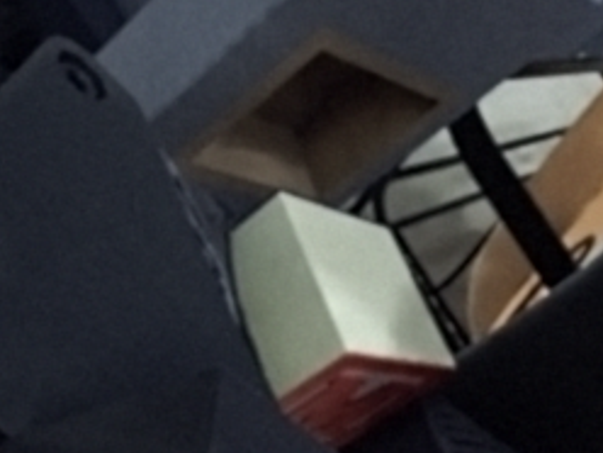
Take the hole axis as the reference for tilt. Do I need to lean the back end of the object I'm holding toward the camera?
No.
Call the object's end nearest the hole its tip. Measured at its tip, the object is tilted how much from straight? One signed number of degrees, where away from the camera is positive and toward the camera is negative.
+3.0°
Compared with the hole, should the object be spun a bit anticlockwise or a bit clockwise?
anticlockwise
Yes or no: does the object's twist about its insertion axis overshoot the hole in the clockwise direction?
Yes
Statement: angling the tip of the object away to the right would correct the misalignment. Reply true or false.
true
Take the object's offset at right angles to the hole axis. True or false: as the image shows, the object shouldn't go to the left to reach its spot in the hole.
True
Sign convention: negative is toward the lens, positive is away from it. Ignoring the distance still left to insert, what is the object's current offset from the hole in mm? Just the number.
5
